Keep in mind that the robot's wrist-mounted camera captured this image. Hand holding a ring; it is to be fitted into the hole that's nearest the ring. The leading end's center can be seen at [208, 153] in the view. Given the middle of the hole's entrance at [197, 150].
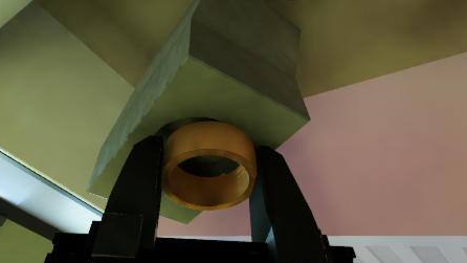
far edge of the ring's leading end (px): [208, 182]
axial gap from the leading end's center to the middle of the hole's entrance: 1.9 mm
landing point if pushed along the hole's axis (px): [208, 150]
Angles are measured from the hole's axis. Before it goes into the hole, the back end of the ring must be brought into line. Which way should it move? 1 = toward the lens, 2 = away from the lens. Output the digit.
2
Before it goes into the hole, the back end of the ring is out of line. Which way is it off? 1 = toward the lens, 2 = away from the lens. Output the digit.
1
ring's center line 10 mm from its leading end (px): [208, 172]
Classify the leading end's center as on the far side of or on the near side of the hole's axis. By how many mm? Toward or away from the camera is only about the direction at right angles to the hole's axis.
near side, 0.2 mm
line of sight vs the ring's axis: 48.9°
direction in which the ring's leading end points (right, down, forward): [-0.01, -0.58, 0.82]
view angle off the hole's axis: 50.2°
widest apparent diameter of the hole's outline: 94 px
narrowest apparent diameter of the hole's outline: 62 px
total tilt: 1.9°
